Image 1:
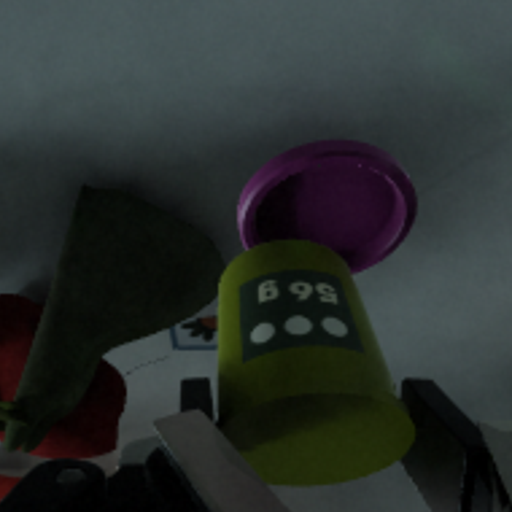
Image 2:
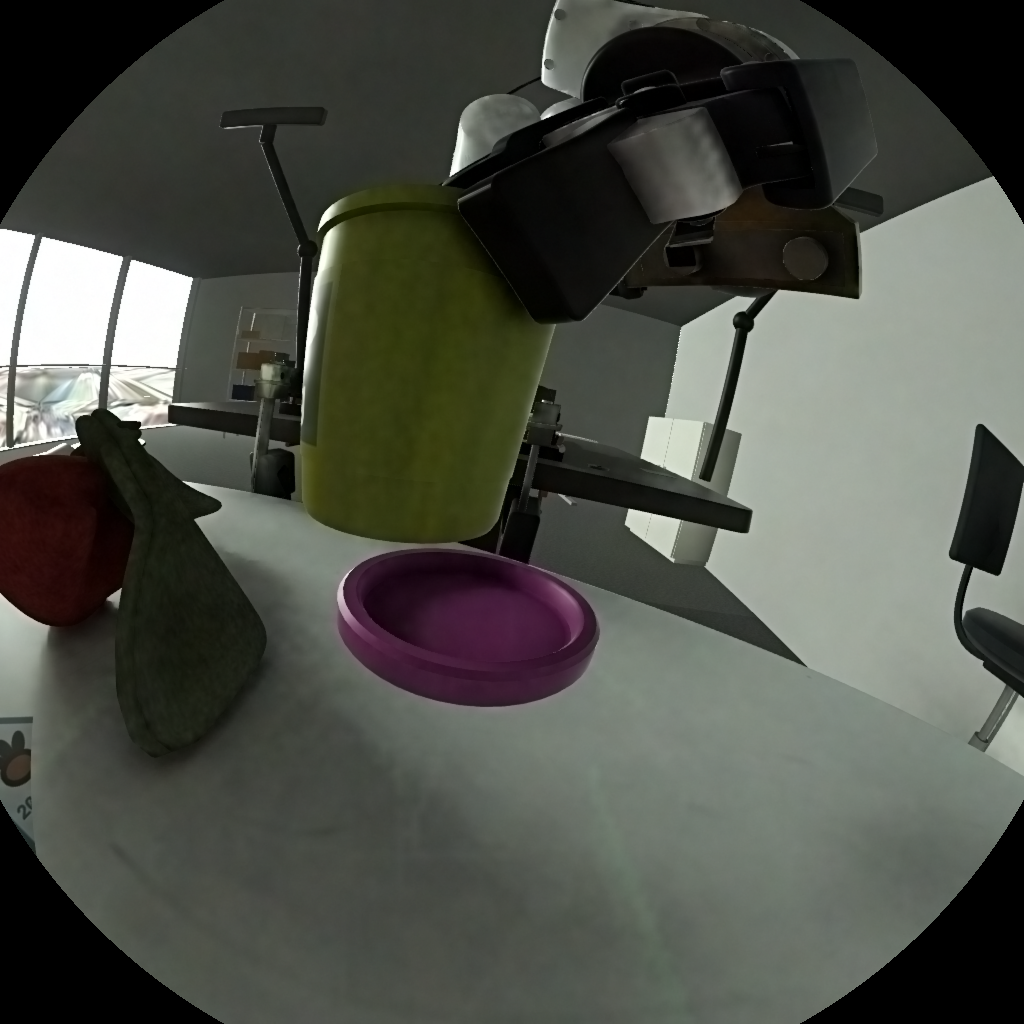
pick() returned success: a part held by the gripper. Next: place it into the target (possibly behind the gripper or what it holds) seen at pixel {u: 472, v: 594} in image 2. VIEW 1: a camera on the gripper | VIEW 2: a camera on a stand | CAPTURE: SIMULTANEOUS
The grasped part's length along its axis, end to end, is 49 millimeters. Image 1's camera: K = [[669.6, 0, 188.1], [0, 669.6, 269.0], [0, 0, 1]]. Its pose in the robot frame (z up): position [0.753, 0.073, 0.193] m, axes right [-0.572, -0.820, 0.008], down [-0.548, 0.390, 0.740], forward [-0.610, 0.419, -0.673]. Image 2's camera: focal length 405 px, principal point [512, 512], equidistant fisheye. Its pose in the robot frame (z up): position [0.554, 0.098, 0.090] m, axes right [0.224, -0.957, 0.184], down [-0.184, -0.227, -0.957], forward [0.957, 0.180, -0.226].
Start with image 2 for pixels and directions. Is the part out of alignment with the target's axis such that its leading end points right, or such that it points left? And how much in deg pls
1° right

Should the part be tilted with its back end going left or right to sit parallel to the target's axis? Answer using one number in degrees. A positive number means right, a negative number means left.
1

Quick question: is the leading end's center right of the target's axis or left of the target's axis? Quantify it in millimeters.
15.7 mm left

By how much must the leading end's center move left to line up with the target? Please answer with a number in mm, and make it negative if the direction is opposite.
-15.7

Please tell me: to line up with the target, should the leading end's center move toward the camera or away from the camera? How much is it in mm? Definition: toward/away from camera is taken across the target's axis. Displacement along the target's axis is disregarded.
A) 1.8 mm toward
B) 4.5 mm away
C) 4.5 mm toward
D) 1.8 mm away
C

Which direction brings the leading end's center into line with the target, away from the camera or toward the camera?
toward
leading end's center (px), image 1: [284, 283]
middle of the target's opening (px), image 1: [327, 224]
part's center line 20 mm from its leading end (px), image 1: [291, 341]
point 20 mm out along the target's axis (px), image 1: [338, 276]
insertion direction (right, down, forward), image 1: [-0.01, -0.74, 0.67]
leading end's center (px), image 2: [400, 510]
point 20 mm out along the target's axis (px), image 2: [490, 491]
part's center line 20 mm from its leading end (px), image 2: [413, 403]
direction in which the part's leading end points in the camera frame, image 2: [-0.17, 0.96, 0.23]
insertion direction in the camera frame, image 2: [-0.18, 0.96, 0.23]
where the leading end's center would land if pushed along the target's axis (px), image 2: [393, 573]
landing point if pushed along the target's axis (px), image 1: [279, 249]

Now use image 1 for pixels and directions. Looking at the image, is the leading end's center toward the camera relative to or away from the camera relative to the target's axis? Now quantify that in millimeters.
7.0 mm away

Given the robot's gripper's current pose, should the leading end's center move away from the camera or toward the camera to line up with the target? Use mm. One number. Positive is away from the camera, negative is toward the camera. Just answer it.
-7.0

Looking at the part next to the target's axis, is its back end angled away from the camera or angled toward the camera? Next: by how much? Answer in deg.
1° away
